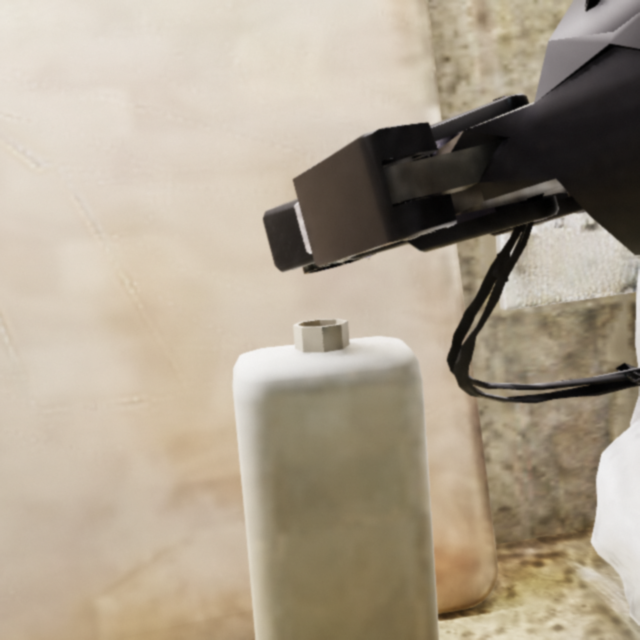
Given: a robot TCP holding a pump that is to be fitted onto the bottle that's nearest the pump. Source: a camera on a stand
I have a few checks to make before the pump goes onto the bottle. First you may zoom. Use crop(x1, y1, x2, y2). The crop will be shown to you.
crop(240, 230, 390, 380)
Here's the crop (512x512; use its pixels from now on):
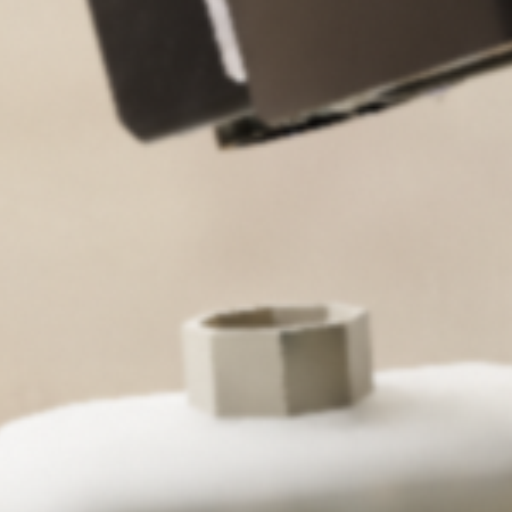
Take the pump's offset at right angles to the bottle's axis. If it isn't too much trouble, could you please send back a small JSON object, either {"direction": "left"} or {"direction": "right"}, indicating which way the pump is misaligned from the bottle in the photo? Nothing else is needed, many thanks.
{"direction": "right"}
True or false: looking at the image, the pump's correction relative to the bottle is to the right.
False
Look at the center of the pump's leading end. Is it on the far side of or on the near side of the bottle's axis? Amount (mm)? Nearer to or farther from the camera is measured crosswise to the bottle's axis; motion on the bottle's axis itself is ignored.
Can't tell exactly from this view: probably between 11.0 mm to the near side and 0.0 mm. I'd look again from closer, or from another side.
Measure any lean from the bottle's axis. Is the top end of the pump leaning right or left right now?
Left
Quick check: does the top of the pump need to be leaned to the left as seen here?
No.
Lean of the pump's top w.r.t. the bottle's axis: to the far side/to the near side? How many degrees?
11° to the far side
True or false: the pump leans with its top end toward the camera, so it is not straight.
False
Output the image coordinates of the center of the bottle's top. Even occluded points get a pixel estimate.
(275, 317)
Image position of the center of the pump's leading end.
(328, 125)
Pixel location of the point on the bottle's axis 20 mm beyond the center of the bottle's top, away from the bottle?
(260, 130)
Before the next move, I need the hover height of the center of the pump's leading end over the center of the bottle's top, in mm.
20.5
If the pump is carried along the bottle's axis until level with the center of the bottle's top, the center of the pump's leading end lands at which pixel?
(342, 320)
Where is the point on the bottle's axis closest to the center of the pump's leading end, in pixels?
(260, 125)
